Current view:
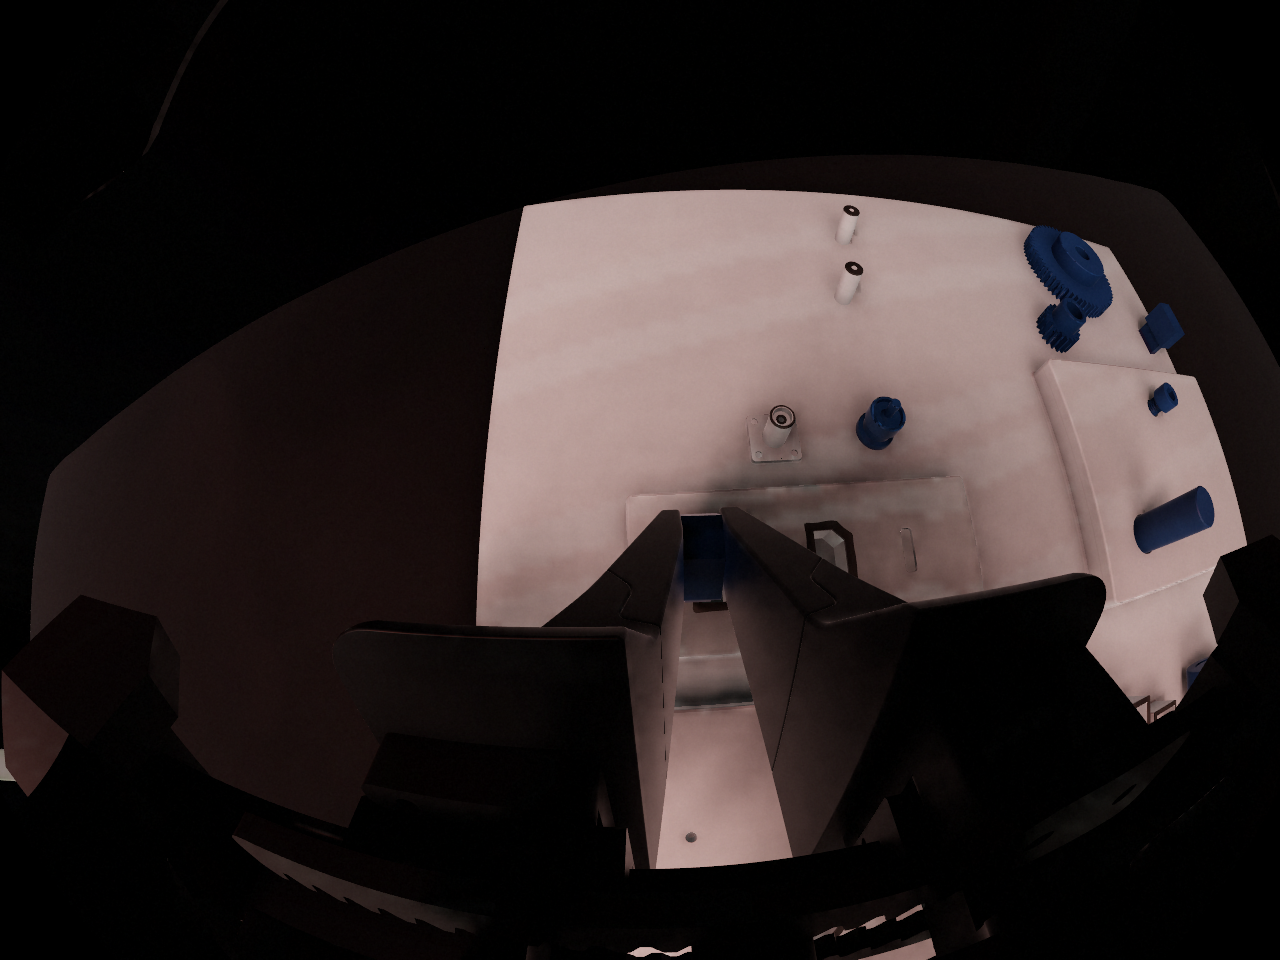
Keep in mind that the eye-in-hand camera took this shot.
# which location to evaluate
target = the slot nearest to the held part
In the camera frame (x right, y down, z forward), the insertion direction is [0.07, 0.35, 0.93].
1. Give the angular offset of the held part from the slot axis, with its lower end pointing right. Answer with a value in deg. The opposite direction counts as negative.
-1

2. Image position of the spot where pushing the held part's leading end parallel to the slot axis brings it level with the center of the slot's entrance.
(693, 577)

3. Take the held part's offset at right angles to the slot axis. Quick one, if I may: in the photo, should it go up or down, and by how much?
Up, 2.2 mm

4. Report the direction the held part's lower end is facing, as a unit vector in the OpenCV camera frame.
[0.05, 0.42, 0.91]

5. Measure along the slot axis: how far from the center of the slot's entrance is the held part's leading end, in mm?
Hard to tell when looking along the axis: probably 7 to 23 mm. A look from the side would help.

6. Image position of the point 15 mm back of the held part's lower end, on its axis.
(699, 551)

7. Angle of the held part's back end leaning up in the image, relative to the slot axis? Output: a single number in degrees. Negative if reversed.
4

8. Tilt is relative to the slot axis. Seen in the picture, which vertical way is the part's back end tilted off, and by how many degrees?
Up, 4°

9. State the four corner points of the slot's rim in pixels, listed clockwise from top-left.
(697, 538), (722, 537), (726, 601), (701, 603)

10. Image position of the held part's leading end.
(696, 567)

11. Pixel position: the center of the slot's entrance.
(712, 569)

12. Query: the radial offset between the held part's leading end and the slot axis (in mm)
5.9
